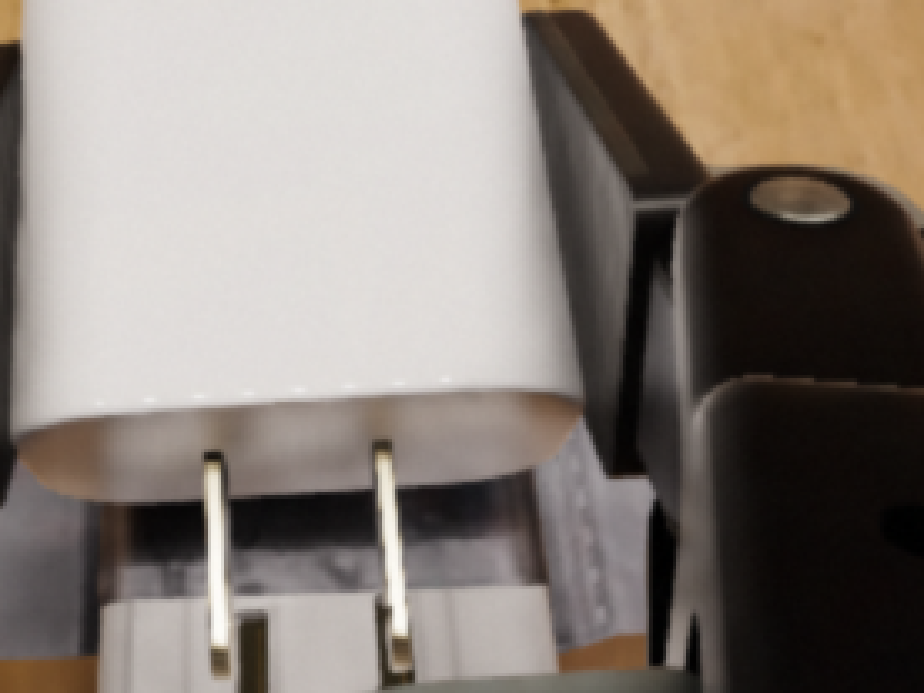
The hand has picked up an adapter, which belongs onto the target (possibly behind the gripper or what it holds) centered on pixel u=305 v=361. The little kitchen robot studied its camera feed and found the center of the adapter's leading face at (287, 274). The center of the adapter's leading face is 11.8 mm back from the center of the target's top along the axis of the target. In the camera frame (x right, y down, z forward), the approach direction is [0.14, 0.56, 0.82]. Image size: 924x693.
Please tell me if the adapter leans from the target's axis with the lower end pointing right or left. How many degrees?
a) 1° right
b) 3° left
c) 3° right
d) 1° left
b
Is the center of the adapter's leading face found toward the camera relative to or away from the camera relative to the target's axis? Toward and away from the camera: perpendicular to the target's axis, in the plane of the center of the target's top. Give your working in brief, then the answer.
Lower end at (287, 274), target at (305, 361)
Gap along the axis ≈ 11.8 mm
Pushed straight on, it lands at (301, 335)
Its miss has a component of 26.2 px away from the camera
Scale that way ≈ 8.68 px/mm
Offset = 26.2 / 8.68 = 3.0 mm
So: Away
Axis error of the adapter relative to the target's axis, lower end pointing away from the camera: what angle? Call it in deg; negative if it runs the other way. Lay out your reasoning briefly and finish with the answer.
If it were straight, the adapter would be seen about 33° from end-on
It's seen about 23° from end-on
Its top leans 33 - 23 = 10° toward the camera, so its lower end points away from the camera
So: 10
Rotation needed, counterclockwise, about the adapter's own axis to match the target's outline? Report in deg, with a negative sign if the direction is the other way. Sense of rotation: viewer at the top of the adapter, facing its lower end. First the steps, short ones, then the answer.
Across its lower end, its midline runs from (107, 286) to (469, 261)
Matched to the target, that would run from (107, 282) to (469, 265)
So it's rolled about 1° counterclockwise
So: -1
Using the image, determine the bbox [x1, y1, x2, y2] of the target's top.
[99, 154, 535, 609]
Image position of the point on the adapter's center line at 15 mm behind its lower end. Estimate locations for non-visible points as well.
(281, 204)
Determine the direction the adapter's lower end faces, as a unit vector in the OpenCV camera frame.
[0.05, 0.42, 0.91]
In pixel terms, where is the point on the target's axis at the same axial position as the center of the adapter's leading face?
(291, 301)
